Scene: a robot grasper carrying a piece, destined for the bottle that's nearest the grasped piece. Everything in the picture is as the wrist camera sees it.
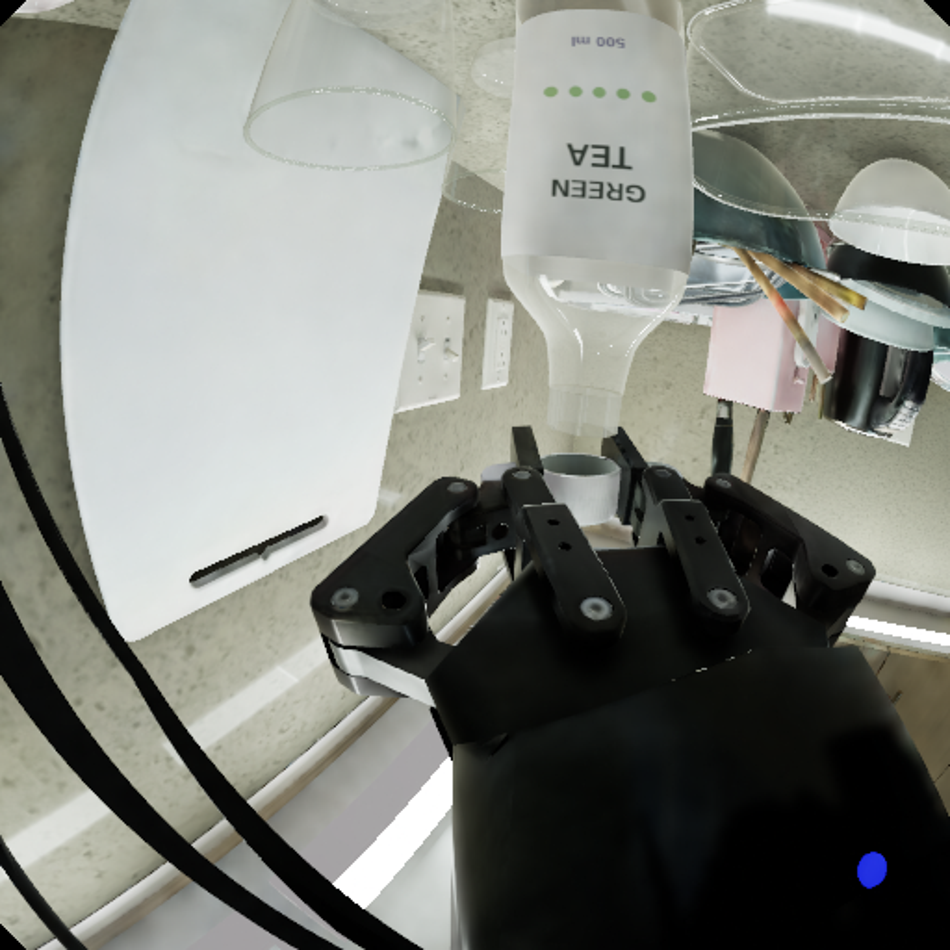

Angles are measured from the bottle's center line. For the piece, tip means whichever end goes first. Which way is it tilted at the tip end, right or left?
left
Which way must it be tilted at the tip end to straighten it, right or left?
right
